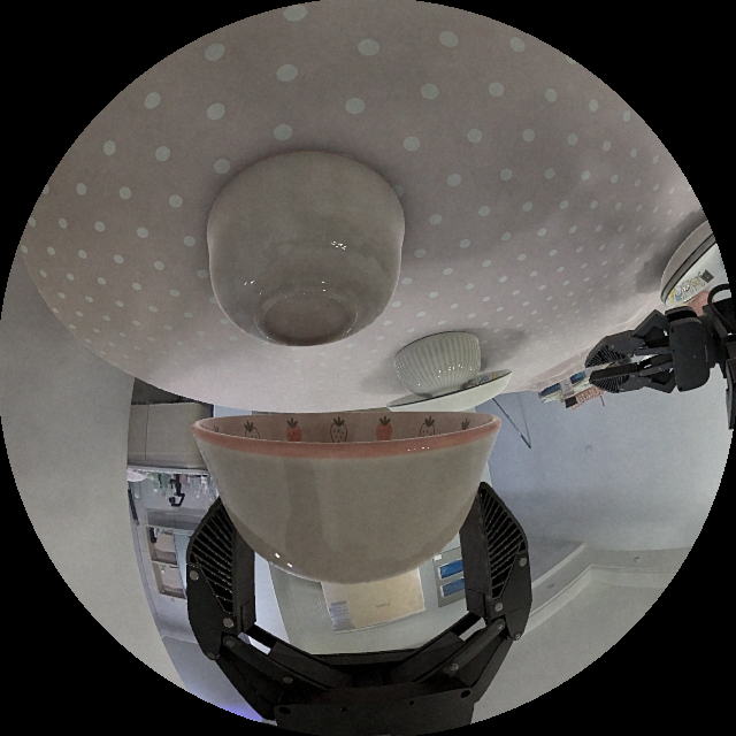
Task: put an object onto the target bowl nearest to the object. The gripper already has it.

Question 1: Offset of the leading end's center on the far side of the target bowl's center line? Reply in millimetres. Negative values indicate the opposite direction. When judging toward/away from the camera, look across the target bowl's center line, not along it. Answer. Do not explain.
3.4
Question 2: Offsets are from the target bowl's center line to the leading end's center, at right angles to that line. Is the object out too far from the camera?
Yes
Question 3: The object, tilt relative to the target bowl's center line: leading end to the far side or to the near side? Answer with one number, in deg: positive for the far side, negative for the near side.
-16
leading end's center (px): (346, 419)
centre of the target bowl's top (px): (306, 322)
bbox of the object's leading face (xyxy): [192, 411, 501, 444]
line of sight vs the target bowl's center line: 56 degrees
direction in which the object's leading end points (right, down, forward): [-0.02, -0.99, 0.12]
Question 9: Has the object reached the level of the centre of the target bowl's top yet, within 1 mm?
no
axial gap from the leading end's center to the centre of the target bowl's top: 48.1 mm
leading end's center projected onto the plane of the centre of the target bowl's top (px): (335, 324)
